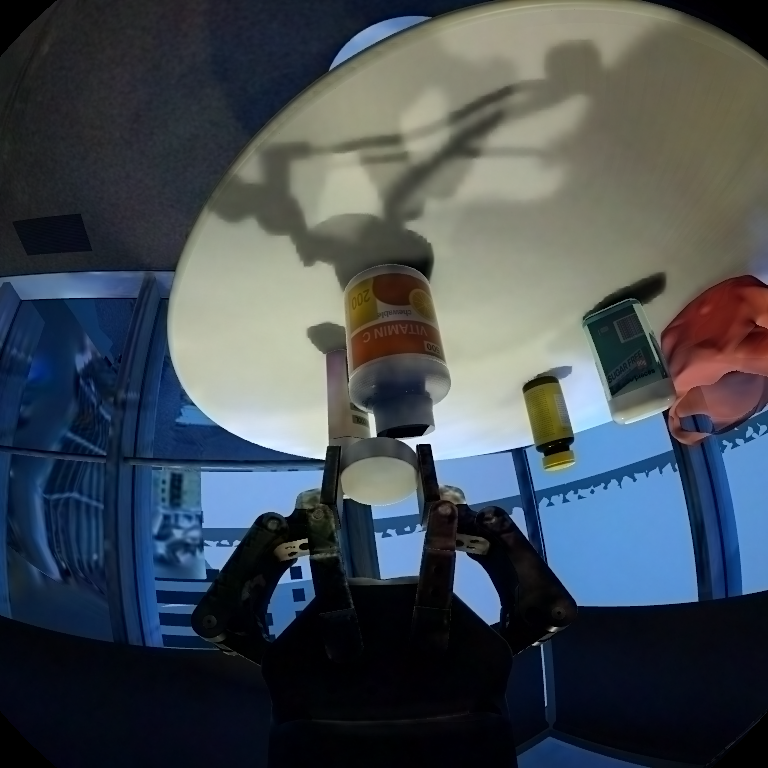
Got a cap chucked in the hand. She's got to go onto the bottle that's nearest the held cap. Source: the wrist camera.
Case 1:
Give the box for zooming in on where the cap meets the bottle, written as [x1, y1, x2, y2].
[280, 310, 500, 530]
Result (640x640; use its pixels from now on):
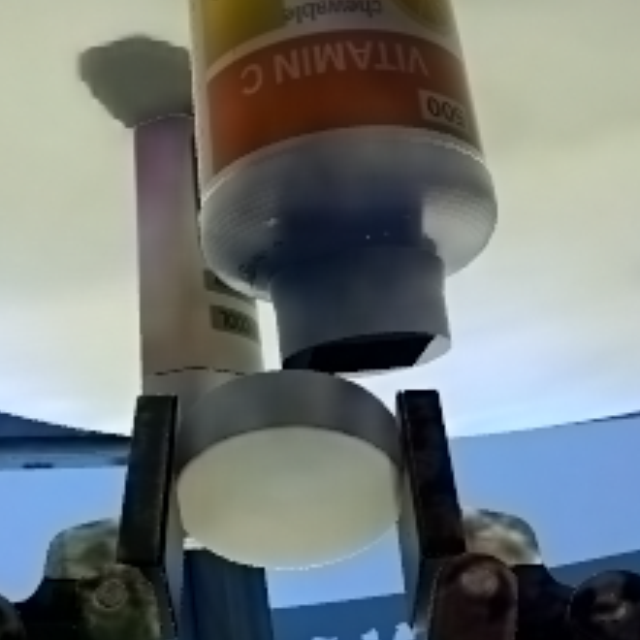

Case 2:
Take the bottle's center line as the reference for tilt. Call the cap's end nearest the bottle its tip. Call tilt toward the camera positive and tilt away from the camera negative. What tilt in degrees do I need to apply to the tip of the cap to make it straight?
+32°

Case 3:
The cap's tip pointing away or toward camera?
away

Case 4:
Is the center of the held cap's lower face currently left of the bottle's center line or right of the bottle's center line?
left

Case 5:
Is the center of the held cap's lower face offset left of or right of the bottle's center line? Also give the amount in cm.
left, 1.58 cm

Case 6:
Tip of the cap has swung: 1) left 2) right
2

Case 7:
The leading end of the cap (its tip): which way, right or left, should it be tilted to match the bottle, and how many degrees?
Left, 2°

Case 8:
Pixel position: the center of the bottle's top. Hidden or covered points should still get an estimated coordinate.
(366, 357)

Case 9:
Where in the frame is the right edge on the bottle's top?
(452, 346)

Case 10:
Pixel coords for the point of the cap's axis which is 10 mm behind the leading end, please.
(289, 494)

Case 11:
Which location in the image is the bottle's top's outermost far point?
(365, 377)

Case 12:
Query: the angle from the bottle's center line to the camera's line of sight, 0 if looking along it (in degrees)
76°

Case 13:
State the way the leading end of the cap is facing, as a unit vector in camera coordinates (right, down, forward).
[-0.04, -0.57, 0.82]

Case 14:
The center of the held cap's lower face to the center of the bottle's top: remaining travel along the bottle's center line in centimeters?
1.53 cm

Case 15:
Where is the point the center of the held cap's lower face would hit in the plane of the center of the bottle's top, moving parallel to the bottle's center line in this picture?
(278, 366)
